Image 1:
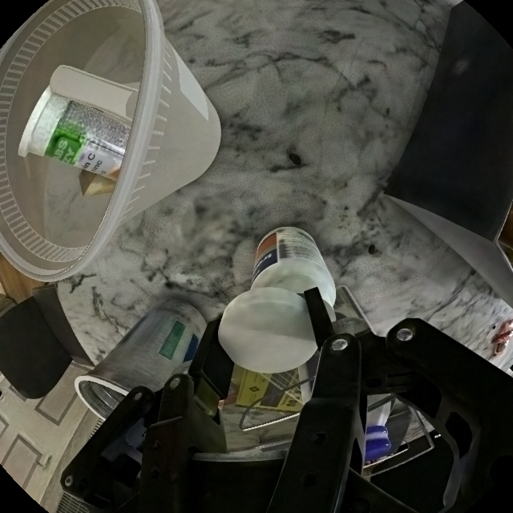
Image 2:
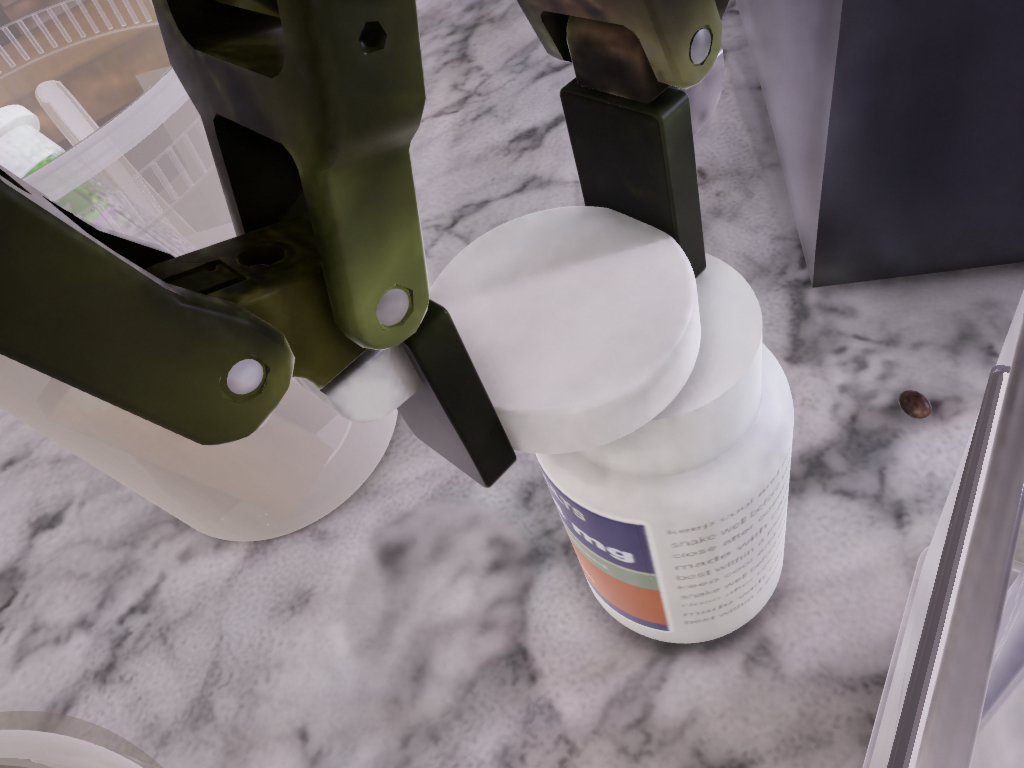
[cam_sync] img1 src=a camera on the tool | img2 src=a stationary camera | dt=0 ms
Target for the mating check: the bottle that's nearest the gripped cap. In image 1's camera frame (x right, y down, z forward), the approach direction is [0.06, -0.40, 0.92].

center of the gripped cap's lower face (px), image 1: [269, 327]
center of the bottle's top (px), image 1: [297, 327]
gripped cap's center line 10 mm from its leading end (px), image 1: [268, 341]
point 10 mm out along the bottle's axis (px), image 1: [298, 340]
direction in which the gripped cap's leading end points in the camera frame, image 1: [0.07, -0.38, 0.92]
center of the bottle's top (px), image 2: [642, 325]
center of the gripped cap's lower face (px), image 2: [564, 341]
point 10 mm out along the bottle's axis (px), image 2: [636, 286]
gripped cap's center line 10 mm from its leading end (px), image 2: [552, 302]
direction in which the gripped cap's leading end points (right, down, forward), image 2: [0.24, 0.60, 0.77]
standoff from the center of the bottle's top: 3.0 mm
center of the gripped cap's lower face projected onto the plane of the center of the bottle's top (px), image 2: [567, 352]
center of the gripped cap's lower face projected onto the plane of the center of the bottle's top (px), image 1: [269, 323]
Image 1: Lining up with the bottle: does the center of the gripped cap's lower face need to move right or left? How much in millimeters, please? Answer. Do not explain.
13.8 mm right
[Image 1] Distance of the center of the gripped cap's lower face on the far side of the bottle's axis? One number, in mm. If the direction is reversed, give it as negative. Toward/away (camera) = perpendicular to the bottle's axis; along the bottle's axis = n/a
-3.3
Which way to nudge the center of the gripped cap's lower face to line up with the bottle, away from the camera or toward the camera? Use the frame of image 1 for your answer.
away
